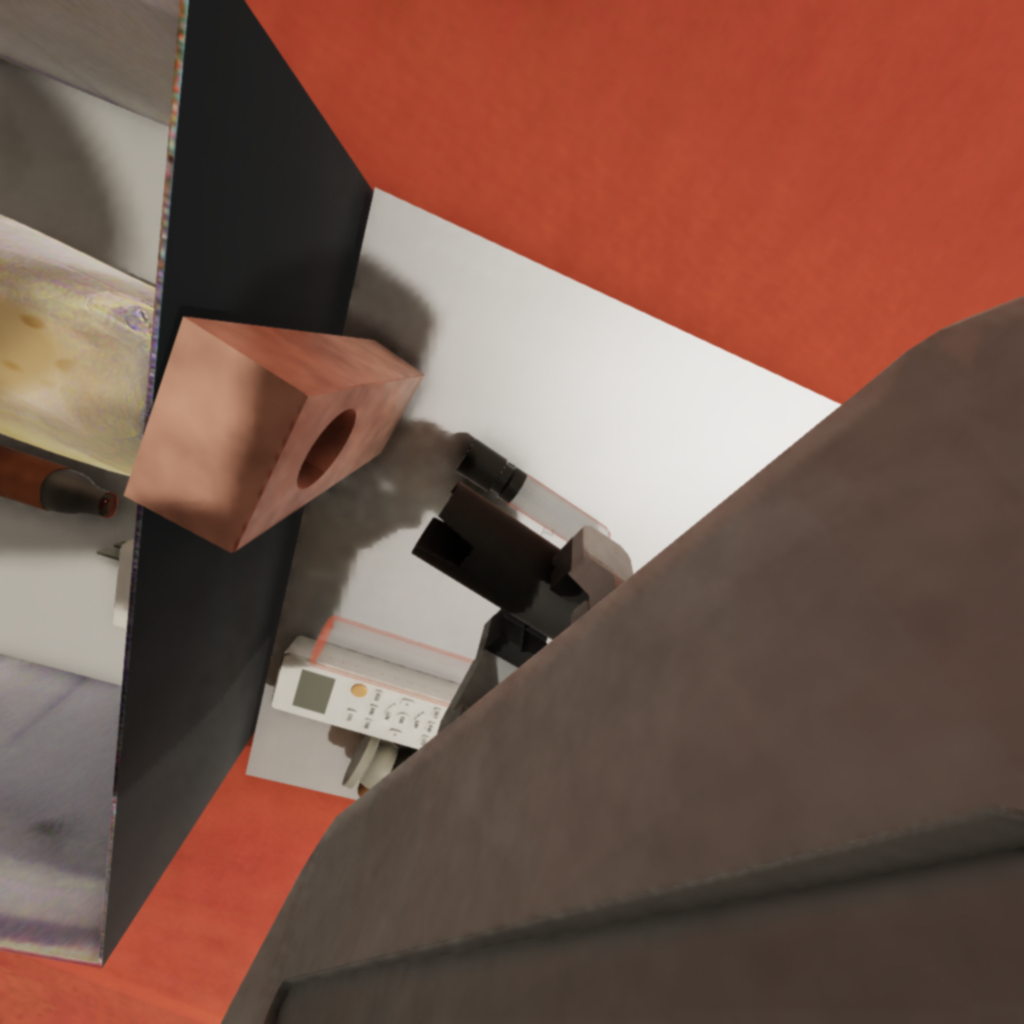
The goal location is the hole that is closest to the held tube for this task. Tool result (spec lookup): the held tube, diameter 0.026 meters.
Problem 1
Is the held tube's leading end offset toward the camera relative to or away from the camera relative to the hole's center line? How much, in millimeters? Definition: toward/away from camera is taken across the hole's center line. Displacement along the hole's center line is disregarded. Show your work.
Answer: Leading end at [435, 516], hole at [328, 449]
Gap along the axis ≈ 37.1 mm
Pushed straight in, it lands at [323, 448]
Its miss has a component of 4.1 px toward the camera
Scale that way ≈ 0.97 px/mm
Offset = 4.1 / 0.97 = 4.2 mm
Answer: Toward, 4.2 mm
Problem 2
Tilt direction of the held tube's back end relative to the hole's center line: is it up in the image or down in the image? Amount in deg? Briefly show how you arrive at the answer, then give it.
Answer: Leading end at [435, 516]
50 mm back along its center line: [565, 600]
If it were straight, that would be at [567, 597]
The difference has a component of 3.6 px down in the image
At about 3.08 px/mm, that's 3.6 / 3.08 = 1.2 mm
Its back end leans asin(1.2 / 50) = 1° that way, so its leading end points up in the image
Answer: Down, 1°
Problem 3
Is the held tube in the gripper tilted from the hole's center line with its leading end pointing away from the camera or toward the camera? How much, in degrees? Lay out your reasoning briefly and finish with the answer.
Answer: If it were straight, the held tube would be seen about 92° from end-on
It's seen about 93° from end-on
Its back end leans 93 - 92 = 1° away from the camera, so its leading end points toward the camera
Answer: Toward, 1°
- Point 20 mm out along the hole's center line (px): [387, 485]
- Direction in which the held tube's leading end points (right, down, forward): [-0.81, -0.55, -0.19]
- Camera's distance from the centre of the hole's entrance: 13.1 cm
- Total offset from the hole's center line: 4.3 mm
